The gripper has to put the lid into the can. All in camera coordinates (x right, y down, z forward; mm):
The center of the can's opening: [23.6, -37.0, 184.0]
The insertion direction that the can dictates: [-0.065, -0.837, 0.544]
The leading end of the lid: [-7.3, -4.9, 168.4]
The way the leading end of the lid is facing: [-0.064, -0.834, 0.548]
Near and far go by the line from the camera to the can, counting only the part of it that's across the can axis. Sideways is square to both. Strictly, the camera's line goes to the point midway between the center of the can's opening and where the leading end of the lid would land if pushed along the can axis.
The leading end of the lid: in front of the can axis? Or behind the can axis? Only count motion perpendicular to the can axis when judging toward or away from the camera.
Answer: behind
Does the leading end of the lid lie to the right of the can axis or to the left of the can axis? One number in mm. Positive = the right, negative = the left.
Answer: -33.4
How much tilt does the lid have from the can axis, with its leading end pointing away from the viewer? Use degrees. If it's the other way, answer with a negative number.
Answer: 0.3
